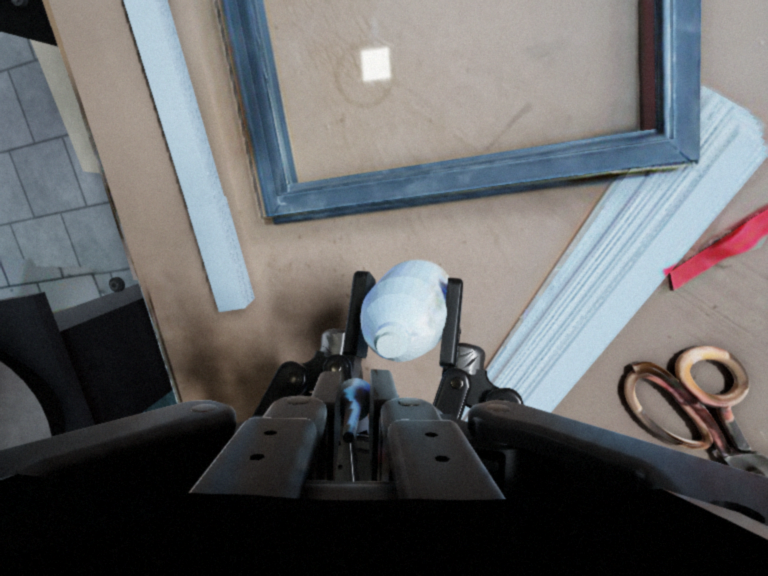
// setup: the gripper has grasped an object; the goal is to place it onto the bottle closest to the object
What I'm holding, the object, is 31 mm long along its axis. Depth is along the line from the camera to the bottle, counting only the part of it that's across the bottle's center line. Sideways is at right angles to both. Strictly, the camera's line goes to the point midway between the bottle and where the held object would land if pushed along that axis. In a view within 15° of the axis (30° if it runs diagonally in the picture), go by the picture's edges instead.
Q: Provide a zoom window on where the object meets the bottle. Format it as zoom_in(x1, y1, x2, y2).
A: zoom_in(240, 260, 490, 510)
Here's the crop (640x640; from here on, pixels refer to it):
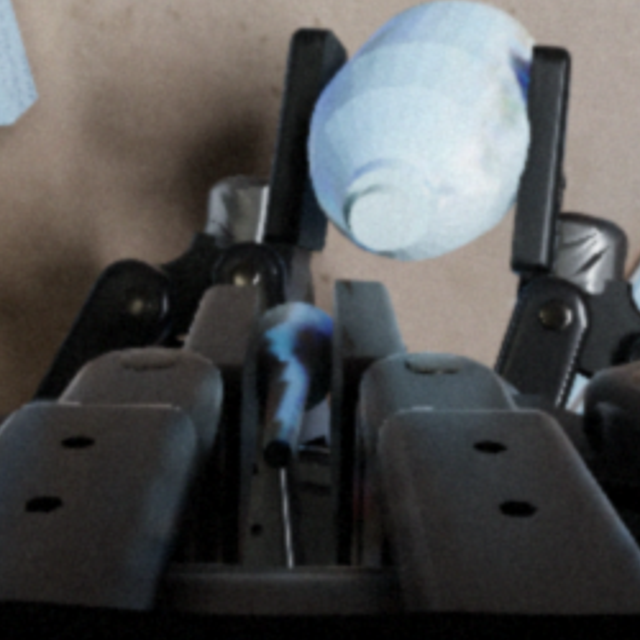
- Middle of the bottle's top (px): (380, 222)
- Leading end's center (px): (294, 353)
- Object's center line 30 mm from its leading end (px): (277, 442)
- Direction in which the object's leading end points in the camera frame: [-0.01, -0.05, 1.00]
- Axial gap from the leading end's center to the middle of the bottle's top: 24.9 mm
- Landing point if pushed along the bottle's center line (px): (340, 269)

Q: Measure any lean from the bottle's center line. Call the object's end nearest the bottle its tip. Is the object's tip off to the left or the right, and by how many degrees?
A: The left, 5°

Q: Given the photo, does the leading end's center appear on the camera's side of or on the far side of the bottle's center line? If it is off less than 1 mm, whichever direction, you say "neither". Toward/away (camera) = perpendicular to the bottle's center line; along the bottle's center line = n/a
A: Far side

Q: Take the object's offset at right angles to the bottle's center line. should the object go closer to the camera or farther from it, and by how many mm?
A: closer to the camera, 9.7 mm

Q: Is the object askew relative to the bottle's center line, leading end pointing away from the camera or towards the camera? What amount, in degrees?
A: Away, 17°

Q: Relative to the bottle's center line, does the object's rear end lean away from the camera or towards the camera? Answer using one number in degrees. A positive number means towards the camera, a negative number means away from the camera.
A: +17

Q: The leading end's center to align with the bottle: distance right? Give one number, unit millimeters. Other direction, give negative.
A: +1.9
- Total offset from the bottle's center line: 9.9 mm
